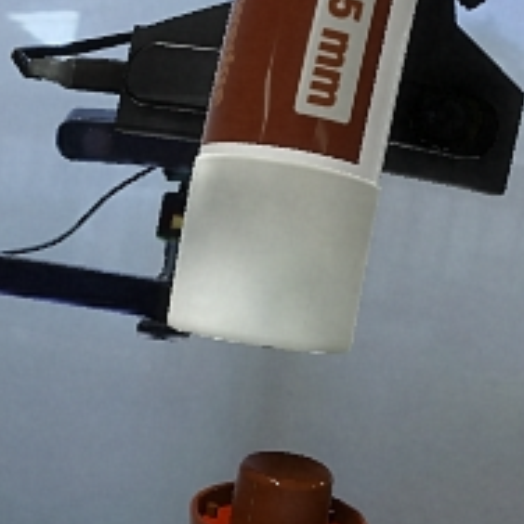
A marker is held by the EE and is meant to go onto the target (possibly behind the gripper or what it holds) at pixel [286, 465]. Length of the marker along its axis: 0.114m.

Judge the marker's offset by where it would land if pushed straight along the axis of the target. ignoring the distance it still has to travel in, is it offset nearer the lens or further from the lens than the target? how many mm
nearer the lens, 2.4 mm
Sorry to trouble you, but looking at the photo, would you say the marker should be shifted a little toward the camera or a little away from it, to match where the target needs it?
away
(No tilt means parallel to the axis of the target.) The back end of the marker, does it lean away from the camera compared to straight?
Yes
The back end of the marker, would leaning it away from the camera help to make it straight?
No
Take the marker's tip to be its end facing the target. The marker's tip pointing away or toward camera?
toward
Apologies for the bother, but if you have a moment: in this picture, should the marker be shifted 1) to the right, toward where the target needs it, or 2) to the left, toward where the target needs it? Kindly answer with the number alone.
1
